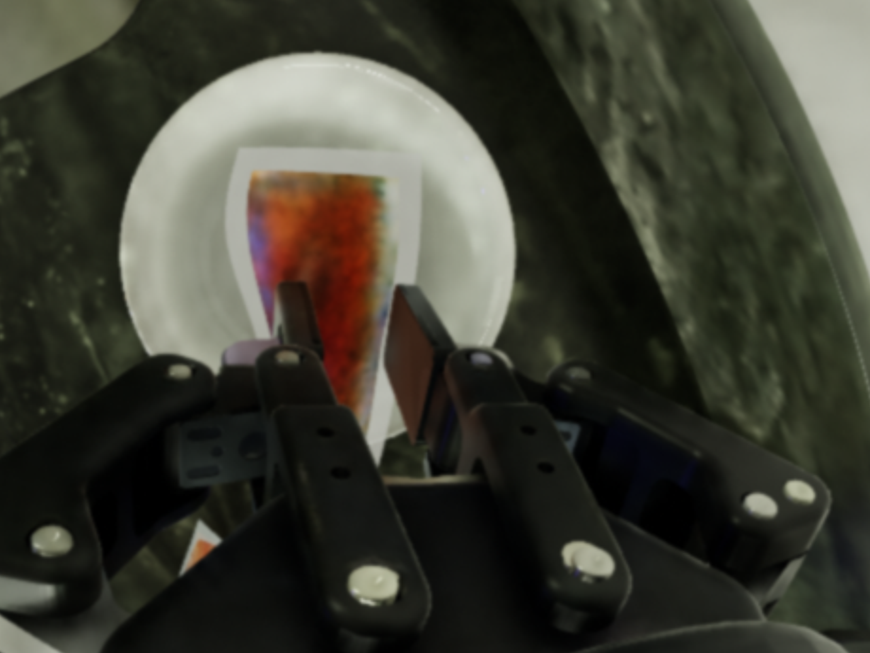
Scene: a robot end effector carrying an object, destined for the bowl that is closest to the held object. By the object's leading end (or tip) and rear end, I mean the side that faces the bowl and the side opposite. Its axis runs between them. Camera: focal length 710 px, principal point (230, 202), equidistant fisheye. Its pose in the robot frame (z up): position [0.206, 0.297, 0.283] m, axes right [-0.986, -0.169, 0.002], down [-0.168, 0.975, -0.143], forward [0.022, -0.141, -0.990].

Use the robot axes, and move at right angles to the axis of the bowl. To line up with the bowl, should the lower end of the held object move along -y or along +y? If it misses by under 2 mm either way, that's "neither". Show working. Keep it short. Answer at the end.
Move right ≈ 8.5 mm, along [-0.99, -0.17, 0.00]
Move toward the bottom of the picture ≈ -24.3 mm, along [-0.17, 0.99, 0.00]
y: 8.5 × -0.17 + -24.3 × 0.99 = -25.5 mm
Answer: -y
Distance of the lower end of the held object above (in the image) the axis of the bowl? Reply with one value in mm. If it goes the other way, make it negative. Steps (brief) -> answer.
Leading end at (306, 336), bowl at (325, 247)
Gap along the axis ≈ 27.0 mm
Pushed straight in, it lands at (296, 332)
Its miss has a component of 84.8 px toward the bottom of the picture
Scale that way ≈ 3.49 px/mm
Offset = 84.8 / 3.49 = 24.3 mm
Answer: -24.3
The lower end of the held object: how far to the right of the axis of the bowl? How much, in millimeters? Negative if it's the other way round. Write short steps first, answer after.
Leading end at (306, 336), bowl at (325, 247)
Gap along the axis ≈ 27.0 mm
Pushed straight in, it lands at (296, 332)
Its miss has a component of 29.4 px left
Scale that way ≈ 3.47 px/mm
Offset = 29.4 / 3.47 = 8.5 mm
Answer: -8.5
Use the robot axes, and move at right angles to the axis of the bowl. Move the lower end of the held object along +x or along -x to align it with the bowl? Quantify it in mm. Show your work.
Move right ≈ 8.5 mm, along [-0.99, -0.17, 0.00]
Move toward the bottom of the picture ≈ -24.3 mm, along [-0.17, 0.99, 0.00]
x: 8.5 × -0.99 + -24.3 × -0.17 = -4.3 mm
Answer: -x, 4.3 mm
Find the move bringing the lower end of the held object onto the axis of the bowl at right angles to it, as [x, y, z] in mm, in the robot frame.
[-4.2, -25.4, 0.0]
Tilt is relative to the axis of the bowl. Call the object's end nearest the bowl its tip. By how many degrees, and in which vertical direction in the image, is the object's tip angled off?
17° up
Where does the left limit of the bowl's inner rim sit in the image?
(127, 247)
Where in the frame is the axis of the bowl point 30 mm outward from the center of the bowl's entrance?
(341, 237)
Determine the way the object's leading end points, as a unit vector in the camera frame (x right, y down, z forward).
[0.01, -0.15, 0.99]
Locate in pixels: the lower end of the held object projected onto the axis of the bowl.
(339, 238)
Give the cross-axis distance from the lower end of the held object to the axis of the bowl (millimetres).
25.7 mm
